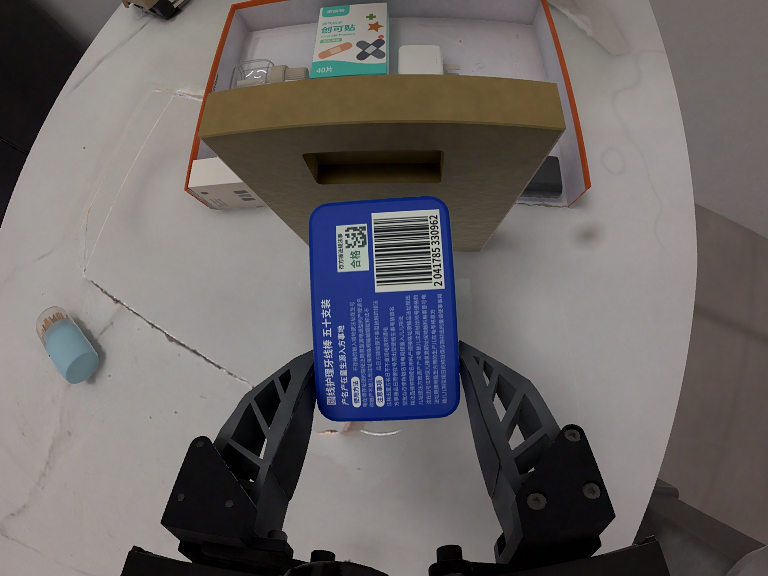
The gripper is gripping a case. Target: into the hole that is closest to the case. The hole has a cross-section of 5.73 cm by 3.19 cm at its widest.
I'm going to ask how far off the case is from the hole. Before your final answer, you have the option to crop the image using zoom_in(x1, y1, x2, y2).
zoom_in(170, 20, 630, 480)
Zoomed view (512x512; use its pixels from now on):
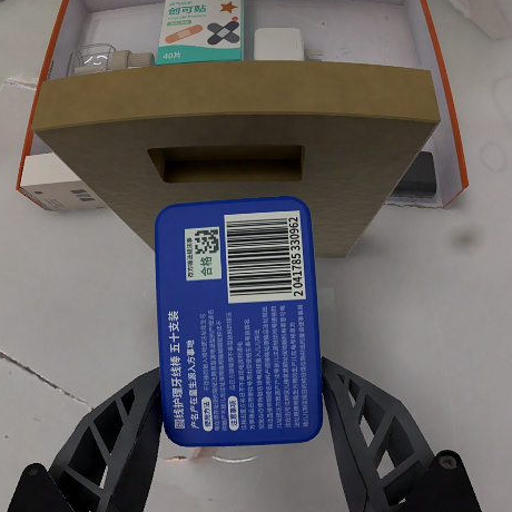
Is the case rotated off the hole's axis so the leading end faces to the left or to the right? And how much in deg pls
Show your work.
Leading end at (233, 208)
50 mm back along its center line: (240, 339)
If it were straight, that would be at (230, 339)
The difference has a component of 10.0 px to the right
At about 2.72 px/mm, that's 10.0 / 2.72 = 3.7 mm
Its tail end leans asin(3.7 / 50) = 4° that way, so its leading end points to the left
Final answer: 4° left
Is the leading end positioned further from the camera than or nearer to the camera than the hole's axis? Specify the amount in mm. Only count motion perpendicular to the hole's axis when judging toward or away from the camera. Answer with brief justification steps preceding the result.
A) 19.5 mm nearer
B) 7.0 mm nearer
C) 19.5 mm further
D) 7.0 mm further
Leading end at (233, 208), hole at (228, 165)
Gap along the axis ≈ 15.2 mm
Pushed straight in, it lands at (234, 172)
Its miss has a component of 7.6 px further from the camera
Scale that way ≈ 1.09 px/mm
Offset = 7.6 / 1.09 = 7.0 mm
Final answer: D
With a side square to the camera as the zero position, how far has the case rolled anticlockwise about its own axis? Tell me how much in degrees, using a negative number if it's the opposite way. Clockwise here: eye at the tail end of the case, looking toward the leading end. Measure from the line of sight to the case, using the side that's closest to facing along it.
+3
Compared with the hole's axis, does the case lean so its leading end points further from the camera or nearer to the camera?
nearer
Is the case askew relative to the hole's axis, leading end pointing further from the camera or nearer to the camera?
nearer
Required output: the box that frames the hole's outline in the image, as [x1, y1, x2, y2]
[144, 145, 307, 183]
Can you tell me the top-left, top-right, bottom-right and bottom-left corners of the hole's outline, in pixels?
(144, 148), (307, 145), (301, 181), (164, 183)
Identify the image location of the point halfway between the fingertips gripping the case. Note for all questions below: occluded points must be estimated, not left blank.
(242, 373)
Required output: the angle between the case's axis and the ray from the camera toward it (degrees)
74
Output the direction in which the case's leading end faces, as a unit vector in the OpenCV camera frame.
[-0.05, -1.00, 0.07]
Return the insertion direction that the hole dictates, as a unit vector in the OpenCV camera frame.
[0.02, -0.99, 0.14]
